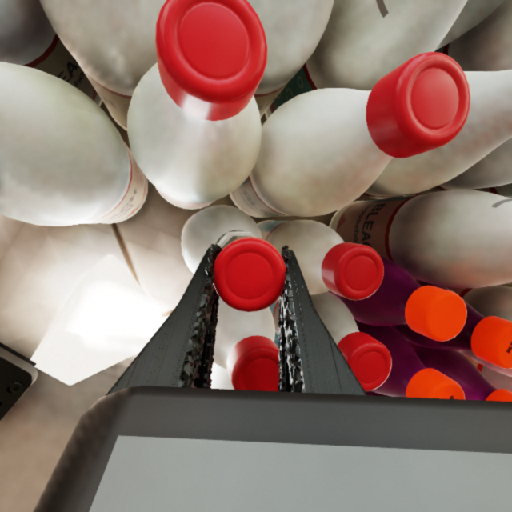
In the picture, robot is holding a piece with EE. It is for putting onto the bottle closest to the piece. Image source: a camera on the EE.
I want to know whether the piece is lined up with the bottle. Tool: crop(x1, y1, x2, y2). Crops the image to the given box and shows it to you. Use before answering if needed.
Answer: crop(180, 220, 320, 360)
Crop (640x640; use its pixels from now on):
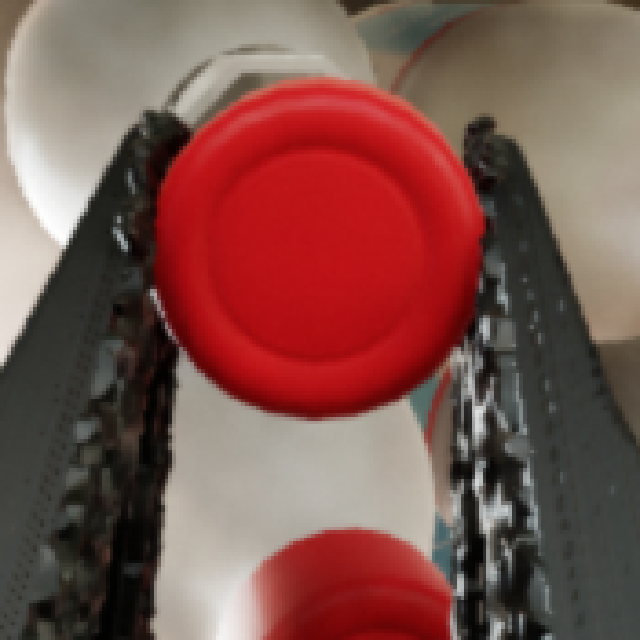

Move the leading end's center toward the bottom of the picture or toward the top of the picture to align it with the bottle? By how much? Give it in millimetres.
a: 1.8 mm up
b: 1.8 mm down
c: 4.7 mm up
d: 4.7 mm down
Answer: c

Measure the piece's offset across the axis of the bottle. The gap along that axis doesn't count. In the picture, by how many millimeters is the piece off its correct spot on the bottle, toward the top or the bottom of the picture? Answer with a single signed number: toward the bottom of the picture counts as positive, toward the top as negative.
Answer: +4.7 mm

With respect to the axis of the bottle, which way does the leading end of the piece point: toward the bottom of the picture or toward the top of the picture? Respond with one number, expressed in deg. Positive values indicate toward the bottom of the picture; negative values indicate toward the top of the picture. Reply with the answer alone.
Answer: 2

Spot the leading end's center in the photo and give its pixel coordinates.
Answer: (320, 233)

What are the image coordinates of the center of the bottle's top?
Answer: (283, 169)

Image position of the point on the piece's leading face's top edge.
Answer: (320, 76)

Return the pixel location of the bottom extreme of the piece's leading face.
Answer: (321, 388)

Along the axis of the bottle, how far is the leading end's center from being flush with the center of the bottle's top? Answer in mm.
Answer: Hard to tell when looking along the axis: about 2 to 17 mm. A side view would help.

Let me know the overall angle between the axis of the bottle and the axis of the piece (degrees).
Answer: 15
